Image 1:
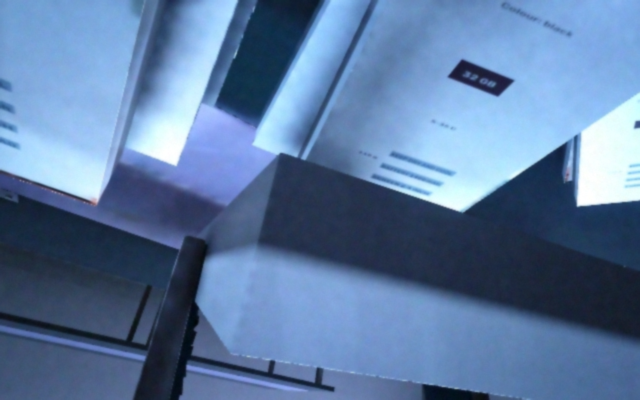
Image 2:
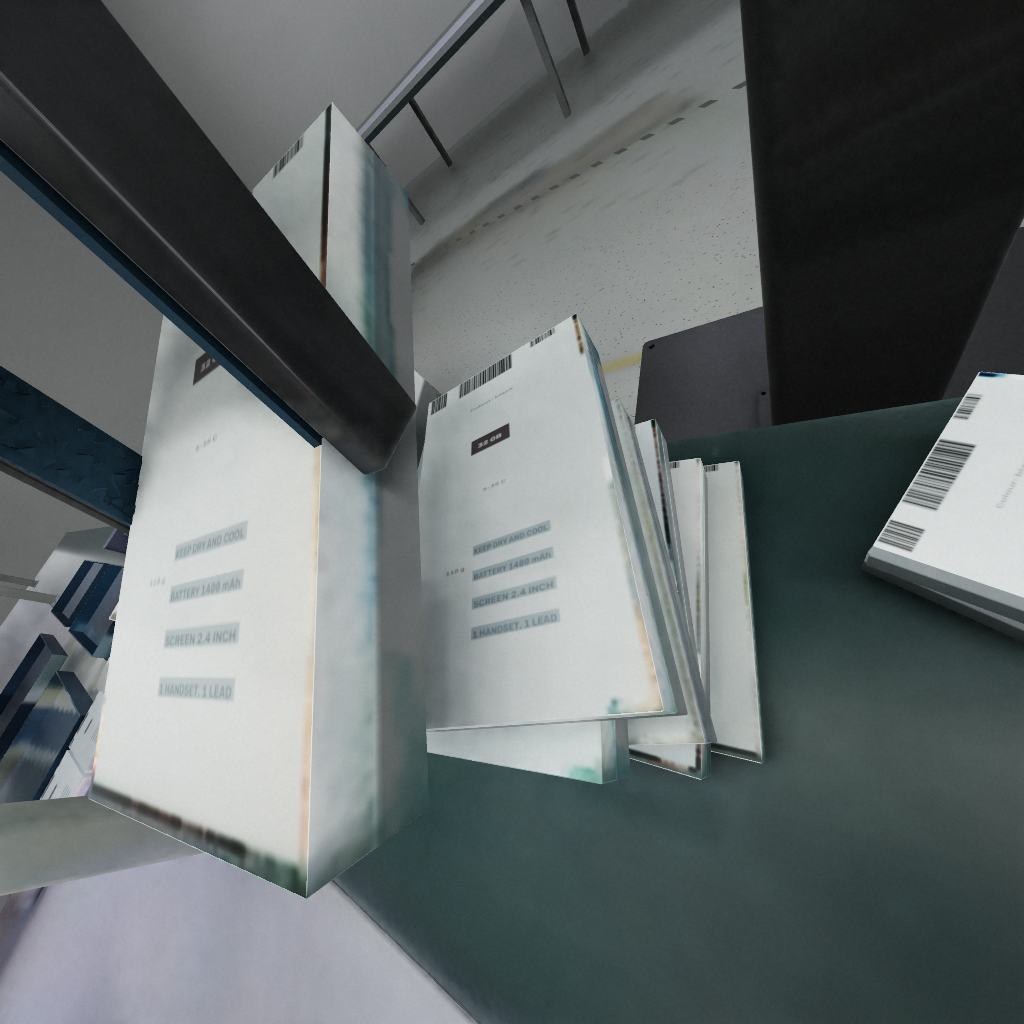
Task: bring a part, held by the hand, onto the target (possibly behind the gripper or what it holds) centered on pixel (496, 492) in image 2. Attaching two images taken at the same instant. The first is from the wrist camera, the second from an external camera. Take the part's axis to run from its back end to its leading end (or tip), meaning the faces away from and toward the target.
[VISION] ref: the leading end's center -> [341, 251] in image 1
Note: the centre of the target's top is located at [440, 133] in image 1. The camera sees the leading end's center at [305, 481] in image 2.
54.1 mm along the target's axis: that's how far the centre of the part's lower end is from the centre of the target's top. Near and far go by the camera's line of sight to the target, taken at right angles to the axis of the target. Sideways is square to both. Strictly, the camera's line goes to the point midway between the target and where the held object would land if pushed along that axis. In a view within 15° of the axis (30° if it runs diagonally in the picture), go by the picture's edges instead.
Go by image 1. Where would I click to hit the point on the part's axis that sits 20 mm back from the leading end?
[330, 311]

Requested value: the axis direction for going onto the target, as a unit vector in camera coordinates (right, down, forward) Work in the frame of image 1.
[0.14, -0.85, 0.50]

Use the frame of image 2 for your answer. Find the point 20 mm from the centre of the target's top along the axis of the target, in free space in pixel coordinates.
[462, 465]

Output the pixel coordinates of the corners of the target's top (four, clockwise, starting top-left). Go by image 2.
[427, 402], [577, 311], [666, 713], [389, 733]

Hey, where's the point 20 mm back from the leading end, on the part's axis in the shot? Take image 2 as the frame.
[226, 462]

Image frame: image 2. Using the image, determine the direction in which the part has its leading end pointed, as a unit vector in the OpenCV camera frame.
[0.50, 0.16, 0.85]

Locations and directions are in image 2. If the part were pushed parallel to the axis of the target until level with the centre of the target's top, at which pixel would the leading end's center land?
[434, 547]

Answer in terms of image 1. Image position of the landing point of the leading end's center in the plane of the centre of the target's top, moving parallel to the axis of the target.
[356, 130]

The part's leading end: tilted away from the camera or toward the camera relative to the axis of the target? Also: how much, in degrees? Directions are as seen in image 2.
away, 12°

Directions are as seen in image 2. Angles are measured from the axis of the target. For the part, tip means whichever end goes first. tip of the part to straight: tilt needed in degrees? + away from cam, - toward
-12°

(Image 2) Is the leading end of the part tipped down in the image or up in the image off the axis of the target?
up

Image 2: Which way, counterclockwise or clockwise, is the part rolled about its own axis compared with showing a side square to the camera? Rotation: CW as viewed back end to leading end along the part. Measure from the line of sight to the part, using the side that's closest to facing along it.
counterclockwise

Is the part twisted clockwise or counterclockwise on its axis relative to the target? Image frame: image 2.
clockwise

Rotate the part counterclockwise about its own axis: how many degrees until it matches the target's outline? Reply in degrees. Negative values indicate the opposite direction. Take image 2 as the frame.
+7

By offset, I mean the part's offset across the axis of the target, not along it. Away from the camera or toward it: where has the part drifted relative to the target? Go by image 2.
Away from it

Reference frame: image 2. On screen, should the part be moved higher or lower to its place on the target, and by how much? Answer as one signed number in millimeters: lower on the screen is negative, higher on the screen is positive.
+30.7 mm

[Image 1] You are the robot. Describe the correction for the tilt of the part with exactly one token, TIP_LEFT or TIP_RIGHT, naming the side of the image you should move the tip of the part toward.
TIP_LEFT

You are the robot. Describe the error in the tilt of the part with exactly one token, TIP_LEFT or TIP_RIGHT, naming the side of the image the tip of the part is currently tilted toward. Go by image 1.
TIP_RIGHT

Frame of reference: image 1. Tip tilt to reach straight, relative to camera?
15° away from the camera.

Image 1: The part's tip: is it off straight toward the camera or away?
Toward, by 15°.
